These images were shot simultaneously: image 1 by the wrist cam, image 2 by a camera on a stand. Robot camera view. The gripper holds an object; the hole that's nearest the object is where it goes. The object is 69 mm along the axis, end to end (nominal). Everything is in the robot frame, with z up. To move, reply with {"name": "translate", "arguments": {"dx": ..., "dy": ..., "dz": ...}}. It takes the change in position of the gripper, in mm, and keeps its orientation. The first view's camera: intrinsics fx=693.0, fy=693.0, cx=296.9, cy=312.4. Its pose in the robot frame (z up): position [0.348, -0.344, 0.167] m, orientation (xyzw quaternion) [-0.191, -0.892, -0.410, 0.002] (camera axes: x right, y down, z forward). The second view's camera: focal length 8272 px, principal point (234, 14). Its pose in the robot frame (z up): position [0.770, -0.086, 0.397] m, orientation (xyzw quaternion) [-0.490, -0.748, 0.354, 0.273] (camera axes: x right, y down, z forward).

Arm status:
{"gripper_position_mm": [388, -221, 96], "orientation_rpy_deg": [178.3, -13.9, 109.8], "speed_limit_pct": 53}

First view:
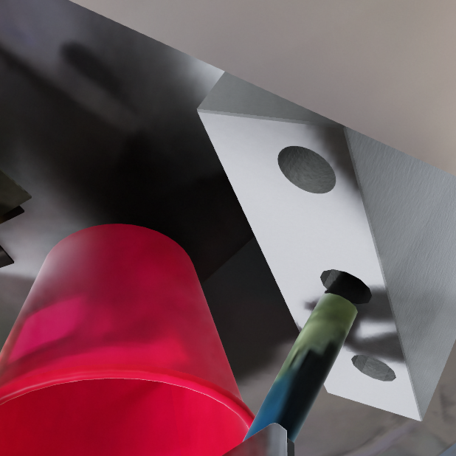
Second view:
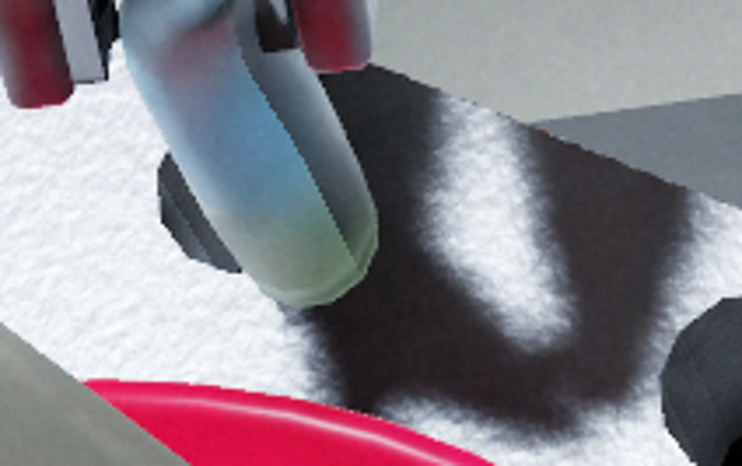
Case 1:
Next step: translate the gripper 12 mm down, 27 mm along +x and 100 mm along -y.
{"name": "translate", "arguments": {"dx": 27, "dy": -100, "dz": -12}}
